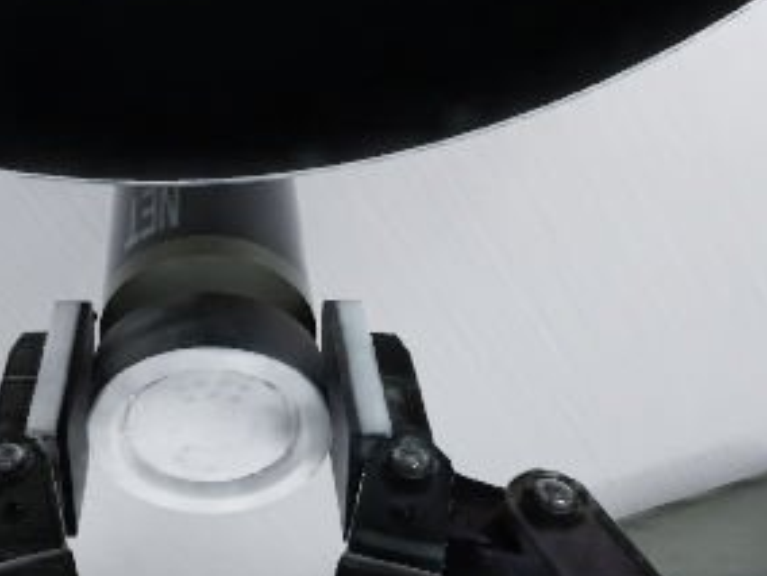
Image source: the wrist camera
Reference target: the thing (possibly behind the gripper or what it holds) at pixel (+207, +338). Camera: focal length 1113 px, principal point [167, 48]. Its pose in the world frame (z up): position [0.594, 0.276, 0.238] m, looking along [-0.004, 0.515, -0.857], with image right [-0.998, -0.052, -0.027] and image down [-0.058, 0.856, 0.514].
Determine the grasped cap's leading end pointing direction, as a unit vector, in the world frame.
[0.01, -0.03, -1.00]
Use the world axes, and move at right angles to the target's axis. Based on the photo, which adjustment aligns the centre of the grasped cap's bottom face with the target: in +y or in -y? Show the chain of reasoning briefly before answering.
Move right ≈ 0.0 mm, along [-1.00, -0.07, 0.00]
Move away from the camera ≈ 3.2 mm, along [-0.07, 1.00, 0.00]
y: 0.0 × -0.07 + 3.2 × 1.0 = 3.2 mm
Answer: +y
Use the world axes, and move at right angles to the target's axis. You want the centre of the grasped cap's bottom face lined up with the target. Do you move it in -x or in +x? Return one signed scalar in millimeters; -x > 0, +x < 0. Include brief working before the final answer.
Move right ≈ 0.0 mm, along [-1.00, -0.07, 0.00]
Move away from the camera ≈ 3.2 mm, along [-0.07, 1.00, 0.00]
x: 0.0 × -1.0 + 3.2 × -0.07 = -0.2 mm
Answer: +0.2
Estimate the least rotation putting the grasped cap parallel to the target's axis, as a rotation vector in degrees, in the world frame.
[2, 1, 0]
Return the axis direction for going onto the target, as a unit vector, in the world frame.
[0.00, 0.00, -1.00]
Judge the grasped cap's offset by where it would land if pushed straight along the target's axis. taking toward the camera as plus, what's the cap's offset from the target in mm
+3.2 mm
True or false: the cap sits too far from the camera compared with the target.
False
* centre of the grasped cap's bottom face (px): [207, 376]
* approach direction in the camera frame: [0.03, -0.51, 0.86]
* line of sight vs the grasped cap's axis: 49 degrees
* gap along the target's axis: 12.2 mm
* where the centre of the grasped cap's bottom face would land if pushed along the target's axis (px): [207, 325]
